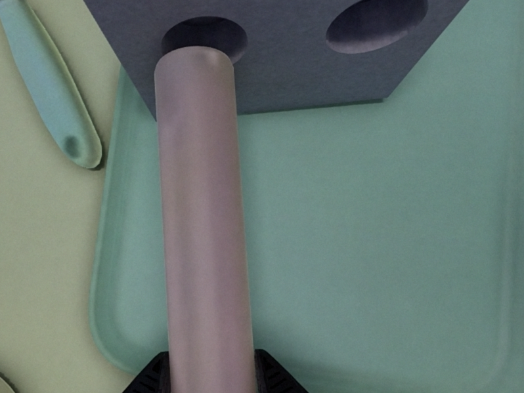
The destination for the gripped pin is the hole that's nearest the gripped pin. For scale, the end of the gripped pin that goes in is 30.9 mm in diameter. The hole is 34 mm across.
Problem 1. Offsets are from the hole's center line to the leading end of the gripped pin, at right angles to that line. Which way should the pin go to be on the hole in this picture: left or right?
right
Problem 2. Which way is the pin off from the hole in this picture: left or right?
left
